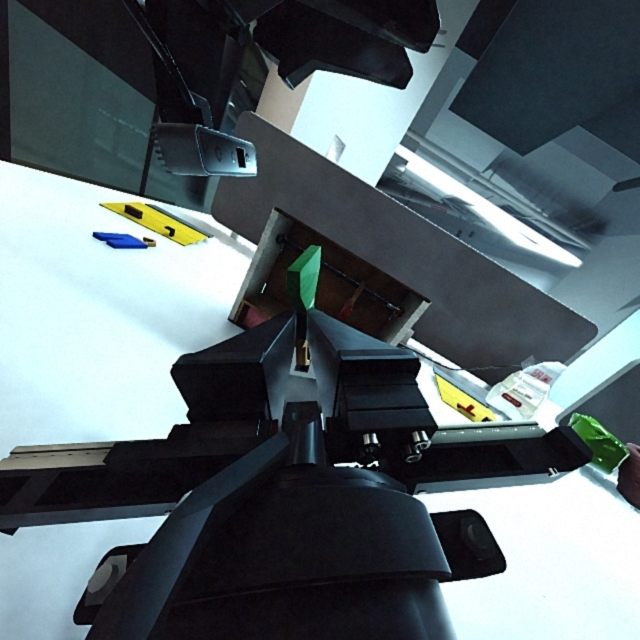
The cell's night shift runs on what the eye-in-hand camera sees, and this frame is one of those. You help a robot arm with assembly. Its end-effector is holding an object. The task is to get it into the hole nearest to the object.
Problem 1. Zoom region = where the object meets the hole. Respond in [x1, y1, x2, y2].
[240, 270, 410, 440]
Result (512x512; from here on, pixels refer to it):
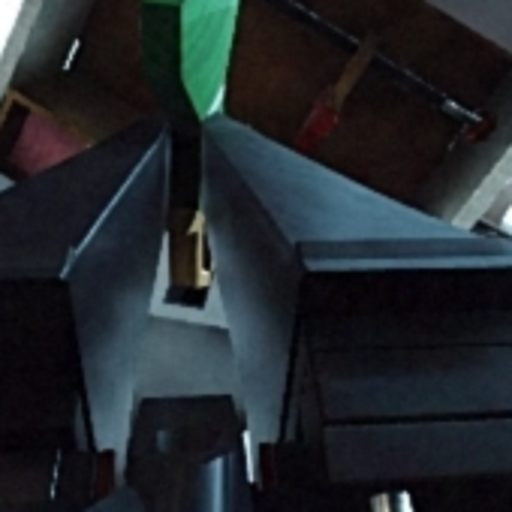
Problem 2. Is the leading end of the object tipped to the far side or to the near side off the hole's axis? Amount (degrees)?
far side, 1°
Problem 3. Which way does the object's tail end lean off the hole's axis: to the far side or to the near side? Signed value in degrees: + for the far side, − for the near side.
-1
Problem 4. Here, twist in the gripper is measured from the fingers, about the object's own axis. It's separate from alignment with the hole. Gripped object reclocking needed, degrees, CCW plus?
+17°
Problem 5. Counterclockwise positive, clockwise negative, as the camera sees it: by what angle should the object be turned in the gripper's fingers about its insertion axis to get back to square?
17°
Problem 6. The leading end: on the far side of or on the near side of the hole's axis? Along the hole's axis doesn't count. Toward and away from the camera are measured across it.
near side
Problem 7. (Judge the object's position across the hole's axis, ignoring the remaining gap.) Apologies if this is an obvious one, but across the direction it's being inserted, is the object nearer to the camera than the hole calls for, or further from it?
nearer
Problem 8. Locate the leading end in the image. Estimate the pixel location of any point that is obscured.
(196, 283)
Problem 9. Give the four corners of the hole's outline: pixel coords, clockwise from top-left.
(190, 235), (222, 240), (202, 305), (165, 298)
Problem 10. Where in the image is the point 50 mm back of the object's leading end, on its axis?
(197, 122)
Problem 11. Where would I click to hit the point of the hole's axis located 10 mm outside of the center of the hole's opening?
(196, 241)
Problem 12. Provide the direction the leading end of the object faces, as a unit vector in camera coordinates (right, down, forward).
[-0.05, 0.81, 0.58]
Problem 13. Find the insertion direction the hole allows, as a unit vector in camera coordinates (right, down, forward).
[-0.04, 0.82, 0.57]
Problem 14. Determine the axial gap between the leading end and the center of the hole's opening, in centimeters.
0.6 cm
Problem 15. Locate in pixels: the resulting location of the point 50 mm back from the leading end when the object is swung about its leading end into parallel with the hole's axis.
(197, 120)
